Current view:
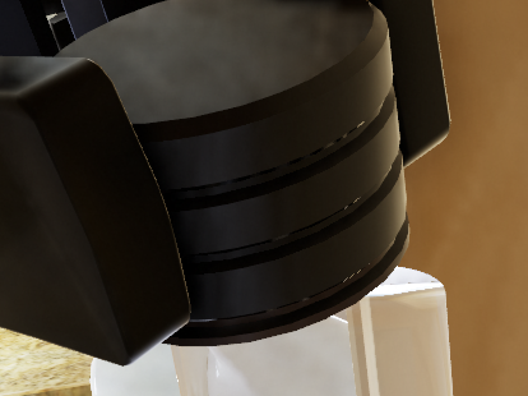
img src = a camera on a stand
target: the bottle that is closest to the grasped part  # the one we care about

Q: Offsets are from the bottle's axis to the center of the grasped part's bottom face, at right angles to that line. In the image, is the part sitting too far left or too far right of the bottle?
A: Left

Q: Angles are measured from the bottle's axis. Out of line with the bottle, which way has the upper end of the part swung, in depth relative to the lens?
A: Toward the lens

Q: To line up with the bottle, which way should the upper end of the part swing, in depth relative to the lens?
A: Away from the lens

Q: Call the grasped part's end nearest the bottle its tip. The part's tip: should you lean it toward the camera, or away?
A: toward

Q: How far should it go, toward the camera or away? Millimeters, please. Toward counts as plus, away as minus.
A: +5.1 mm

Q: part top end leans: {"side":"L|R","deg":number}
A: {"side":"L","deg":3}
